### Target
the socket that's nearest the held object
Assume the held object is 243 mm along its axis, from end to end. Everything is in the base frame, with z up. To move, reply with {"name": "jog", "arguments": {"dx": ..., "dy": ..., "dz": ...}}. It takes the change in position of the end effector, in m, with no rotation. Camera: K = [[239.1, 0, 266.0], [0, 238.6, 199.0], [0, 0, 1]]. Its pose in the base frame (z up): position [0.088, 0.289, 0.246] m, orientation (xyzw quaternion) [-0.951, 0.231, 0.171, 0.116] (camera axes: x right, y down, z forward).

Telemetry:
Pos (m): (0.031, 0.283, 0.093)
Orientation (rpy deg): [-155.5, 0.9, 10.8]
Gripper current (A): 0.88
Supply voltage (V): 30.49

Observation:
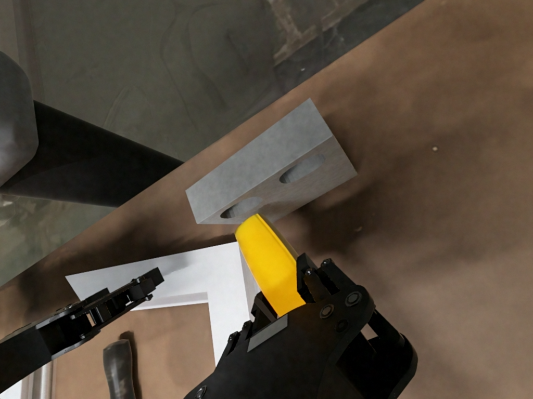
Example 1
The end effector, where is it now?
(0.031, 0.283, 0.093)
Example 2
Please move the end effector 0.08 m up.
{"name": "jog", "arguments": {"dx": 0.000, "dy": 0.000, "dz": 0.080}}
